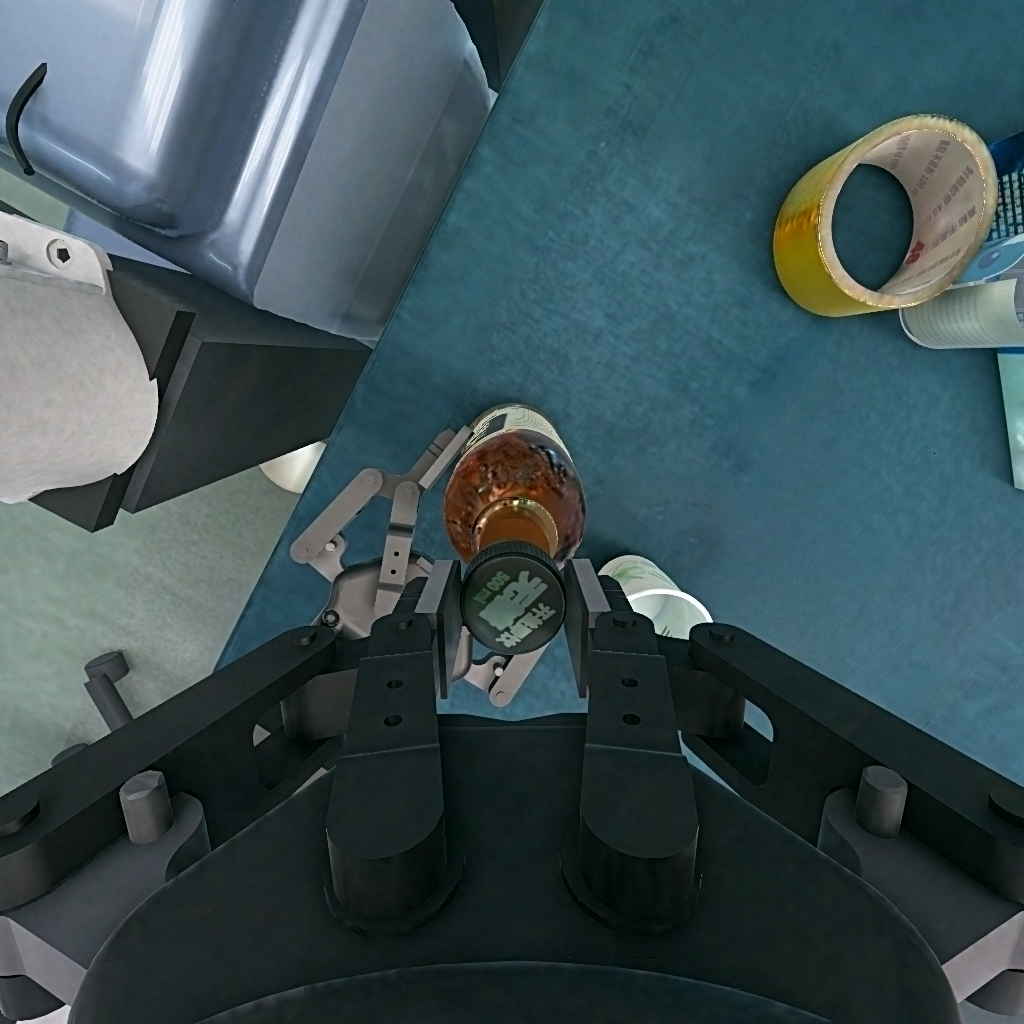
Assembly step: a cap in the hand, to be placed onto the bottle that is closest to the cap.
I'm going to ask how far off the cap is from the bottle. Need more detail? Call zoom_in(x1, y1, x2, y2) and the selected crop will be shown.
zoom_in(420, 500, 630, 710)
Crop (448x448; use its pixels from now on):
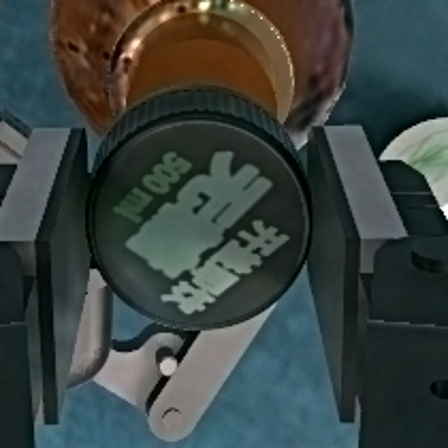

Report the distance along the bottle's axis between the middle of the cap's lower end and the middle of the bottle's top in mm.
24.8 mm

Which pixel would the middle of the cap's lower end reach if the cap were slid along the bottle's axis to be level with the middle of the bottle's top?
[201, 126]

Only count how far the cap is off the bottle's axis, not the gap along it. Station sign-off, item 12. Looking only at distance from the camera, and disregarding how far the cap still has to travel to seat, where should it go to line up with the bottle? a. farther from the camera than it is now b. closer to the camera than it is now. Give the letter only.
b

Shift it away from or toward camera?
Toward

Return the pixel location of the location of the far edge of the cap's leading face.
[189, 288]

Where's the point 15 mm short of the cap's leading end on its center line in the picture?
[196, 221]

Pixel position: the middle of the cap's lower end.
[197, 187]

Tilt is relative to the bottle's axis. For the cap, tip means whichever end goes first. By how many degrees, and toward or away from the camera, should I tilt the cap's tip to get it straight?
7 degrees, toward the camera.

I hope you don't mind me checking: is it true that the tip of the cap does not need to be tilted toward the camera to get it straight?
No

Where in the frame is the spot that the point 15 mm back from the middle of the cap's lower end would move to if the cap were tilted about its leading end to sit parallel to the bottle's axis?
[193, 233]

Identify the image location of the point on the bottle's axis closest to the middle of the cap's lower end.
[196, 171]

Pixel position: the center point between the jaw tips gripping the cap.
[197, 213]

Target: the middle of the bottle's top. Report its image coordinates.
[201, 112]
